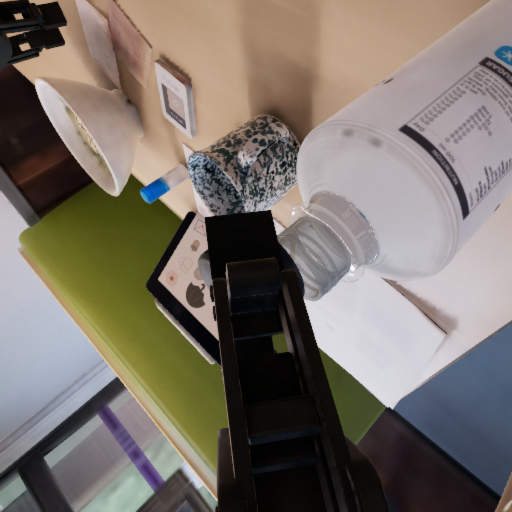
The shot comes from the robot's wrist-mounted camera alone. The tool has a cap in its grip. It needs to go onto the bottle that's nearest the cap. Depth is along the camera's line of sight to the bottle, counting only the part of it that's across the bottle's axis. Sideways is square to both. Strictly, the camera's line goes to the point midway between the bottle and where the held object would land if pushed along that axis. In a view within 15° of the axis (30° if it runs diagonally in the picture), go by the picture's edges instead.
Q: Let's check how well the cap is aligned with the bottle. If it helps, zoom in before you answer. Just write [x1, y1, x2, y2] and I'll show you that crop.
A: [220, 170, 400, 350]
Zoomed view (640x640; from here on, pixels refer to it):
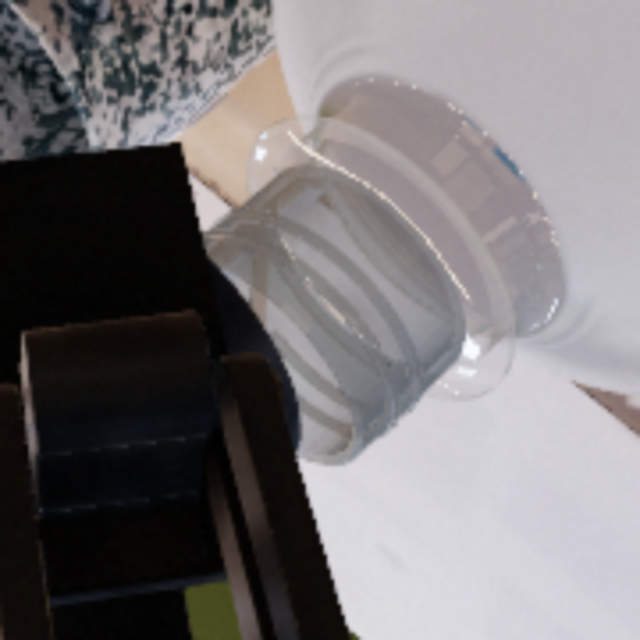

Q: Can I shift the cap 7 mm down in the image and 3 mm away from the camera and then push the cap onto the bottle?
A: Yes. It's already straight, so go ahead.

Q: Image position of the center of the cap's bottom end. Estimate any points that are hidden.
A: (175, 328)

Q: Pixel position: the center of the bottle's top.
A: (257, 365)

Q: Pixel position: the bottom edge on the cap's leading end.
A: (289, 460)

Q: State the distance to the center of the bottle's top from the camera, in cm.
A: 13.5 cm

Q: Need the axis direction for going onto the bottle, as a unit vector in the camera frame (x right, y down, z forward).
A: [0.71, -0.59, 0.37]

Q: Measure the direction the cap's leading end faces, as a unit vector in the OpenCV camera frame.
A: [0.72, -0.59, 0.37]

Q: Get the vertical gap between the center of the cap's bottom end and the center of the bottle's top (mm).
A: 5 mm

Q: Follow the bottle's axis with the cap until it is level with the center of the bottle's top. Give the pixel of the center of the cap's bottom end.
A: (215, 294)
